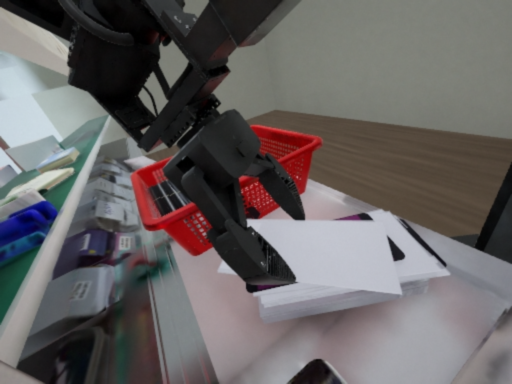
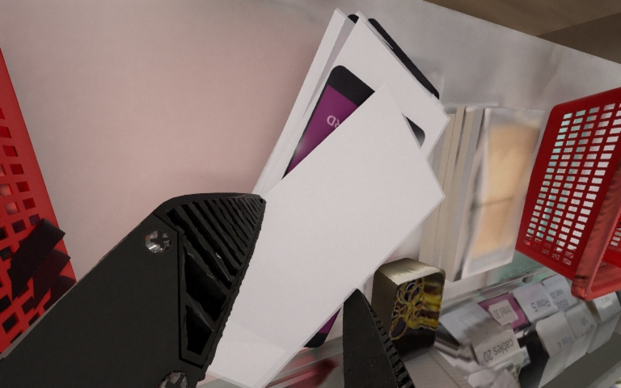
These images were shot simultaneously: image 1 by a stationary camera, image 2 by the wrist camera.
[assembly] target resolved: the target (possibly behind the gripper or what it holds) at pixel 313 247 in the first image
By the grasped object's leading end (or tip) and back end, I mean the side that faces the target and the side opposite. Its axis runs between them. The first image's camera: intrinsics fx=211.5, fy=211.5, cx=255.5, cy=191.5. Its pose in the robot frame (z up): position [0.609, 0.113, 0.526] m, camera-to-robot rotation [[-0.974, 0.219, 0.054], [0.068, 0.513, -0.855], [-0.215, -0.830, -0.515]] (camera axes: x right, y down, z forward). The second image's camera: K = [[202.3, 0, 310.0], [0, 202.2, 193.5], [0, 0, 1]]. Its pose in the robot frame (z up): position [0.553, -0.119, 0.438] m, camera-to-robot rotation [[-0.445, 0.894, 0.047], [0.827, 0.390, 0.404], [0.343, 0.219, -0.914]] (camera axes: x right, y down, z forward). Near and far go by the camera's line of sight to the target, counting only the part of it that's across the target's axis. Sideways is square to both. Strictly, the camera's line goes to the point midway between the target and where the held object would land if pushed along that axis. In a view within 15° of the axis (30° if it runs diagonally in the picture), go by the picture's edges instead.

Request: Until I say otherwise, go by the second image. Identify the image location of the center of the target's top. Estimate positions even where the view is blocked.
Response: [327, 228]
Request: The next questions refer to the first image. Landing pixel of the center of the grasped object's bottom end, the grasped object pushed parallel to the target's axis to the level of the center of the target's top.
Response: [301, 248]
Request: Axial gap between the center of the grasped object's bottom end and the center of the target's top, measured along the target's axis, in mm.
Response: 3.1 mm
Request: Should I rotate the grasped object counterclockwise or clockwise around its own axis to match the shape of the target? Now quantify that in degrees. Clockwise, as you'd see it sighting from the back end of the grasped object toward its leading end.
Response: Counterclockwise, 22°
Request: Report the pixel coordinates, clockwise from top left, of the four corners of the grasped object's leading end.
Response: [243, 219], [382, 221], [402, 294], [217, 272]
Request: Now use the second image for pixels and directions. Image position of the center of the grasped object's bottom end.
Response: [316, 249]
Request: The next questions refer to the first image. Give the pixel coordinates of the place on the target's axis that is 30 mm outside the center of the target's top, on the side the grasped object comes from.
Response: [311, 228]
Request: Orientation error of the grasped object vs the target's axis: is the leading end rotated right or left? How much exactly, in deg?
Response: Right, 1°
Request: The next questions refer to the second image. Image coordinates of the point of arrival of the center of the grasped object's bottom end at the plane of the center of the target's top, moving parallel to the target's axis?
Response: [314, 247]
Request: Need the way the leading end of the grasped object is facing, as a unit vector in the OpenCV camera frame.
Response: [-0.34, -0.24, 0.91]
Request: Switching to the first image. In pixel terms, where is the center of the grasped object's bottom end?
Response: [300, 246]
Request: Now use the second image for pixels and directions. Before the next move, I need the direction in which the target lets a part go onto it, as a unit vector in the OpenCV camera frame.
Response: [-0.34, -0.22, 0.91]
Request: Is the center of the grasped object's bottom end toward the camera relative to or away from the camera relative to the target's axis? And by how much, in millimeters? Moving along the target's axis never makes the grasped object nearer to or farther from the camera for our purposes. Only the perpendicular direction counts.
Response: Away, 3.1 mm
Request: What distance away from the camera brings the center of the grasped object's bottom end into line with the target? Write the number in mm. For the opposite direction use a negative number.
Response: -3.1
